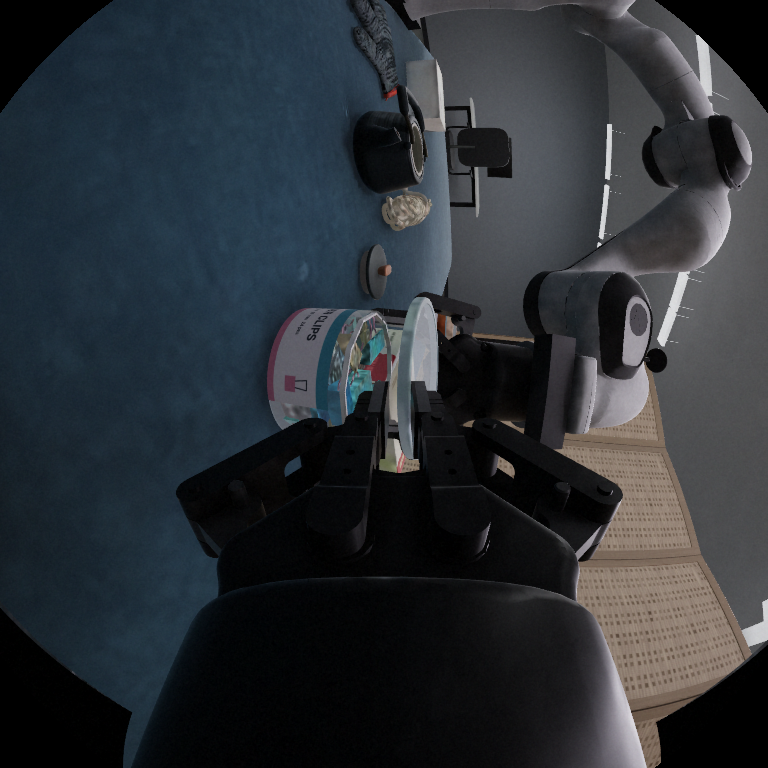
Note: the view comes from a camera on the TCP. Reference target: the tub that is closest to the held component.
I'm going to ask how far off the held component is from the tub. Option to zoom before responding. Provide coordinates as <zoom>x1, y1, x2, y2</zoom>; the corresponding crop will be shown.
<zoom>200, 190, 520, 510</zoom>
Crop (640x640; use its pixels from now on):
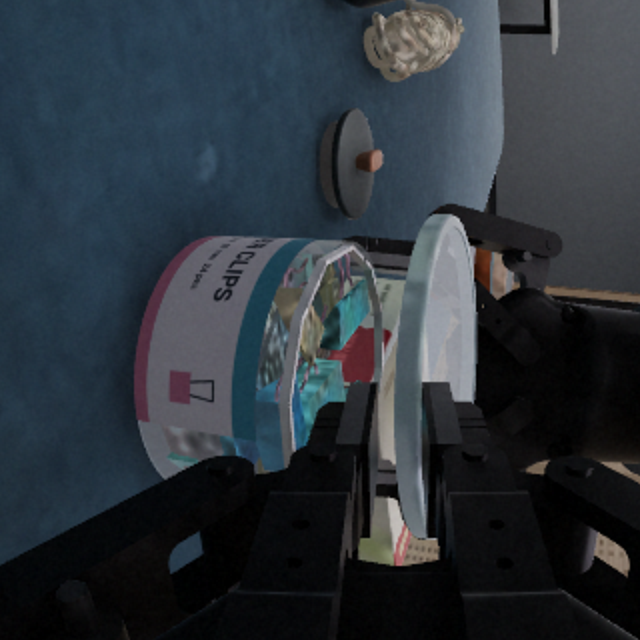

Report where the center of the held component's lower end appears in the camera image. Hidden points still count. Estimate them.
(435, 376)

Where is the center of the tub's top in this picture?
(346, 382)

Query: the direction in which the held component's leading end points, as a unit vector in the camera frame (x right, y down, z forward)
[-0.95, -0.05, 0.30]

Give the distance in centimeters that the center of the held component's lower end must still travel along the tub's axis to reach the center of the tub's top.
3.35 cm

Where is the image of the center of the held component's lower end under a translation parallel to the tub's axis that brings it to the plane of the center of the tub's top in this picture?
(336, 366)

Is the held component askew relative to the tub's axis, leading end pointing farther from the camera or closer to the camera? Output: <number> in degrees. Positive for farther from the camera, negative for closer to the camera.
0

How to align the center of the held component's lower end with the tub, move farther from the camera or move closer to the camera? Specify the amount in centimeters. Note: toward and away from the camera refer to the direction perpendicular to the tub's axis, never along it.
Farther, 1.11 cm

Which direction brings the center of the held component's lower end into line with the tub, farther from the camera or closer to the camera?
Farther

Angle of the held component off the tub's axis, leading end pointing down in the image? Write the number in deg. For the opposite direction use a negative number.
3

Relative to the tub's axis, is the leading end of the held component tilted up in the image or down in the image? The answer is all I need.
Down
